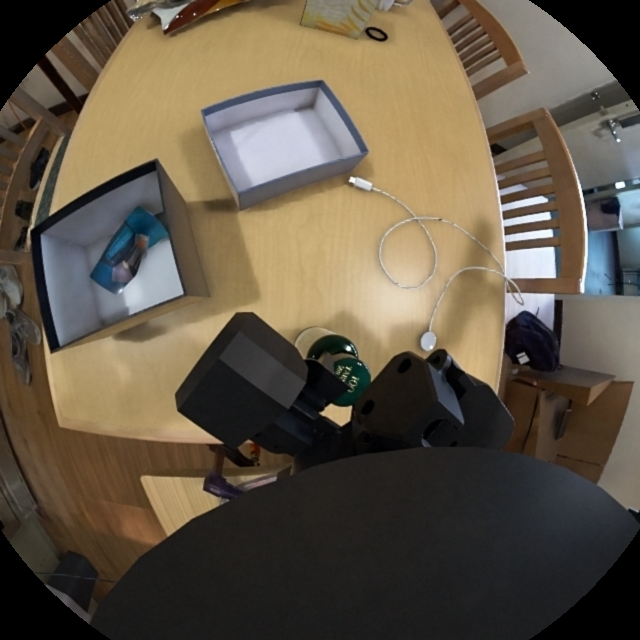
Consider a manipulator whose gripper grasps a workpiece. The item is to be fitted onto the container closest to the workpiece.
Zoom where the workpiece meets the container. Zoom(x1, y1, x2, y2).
zoom(290, 320, 390, 420)
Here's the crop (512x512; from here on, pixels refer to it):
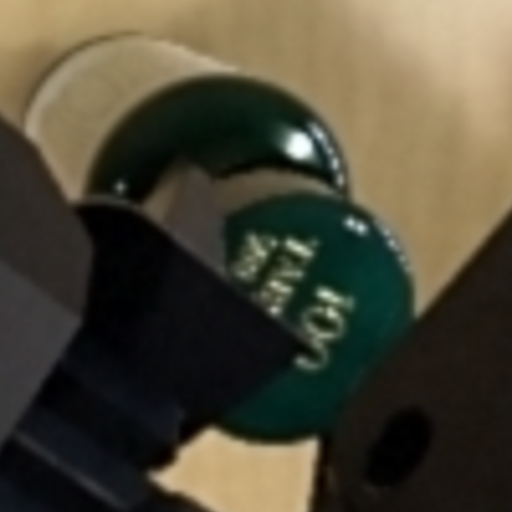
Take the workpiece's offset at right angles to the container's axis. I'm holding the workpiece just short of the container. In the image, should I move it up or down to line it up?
up
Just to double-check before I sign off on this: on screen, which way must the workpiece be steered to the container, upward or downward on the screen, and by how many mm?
Upward, 6 mm
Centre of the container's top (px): (268, 250)
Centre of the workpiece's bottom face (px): (258, 291)
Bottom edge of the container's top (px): (267, 341)
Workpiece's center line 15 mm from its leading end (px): (290, 320)
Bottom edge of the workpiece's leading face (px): (255, 406)
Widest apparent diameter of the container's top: 192 px
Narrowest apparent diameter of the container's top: 174 px
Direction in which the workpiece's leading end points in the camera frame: [-0.25, -0.09, 0.97]
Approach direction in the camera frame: [-0.25, -0.07, 0.97]
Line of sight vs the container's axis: 24.3 deg
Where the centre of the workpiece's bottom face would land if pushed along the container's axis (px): (251, 285)
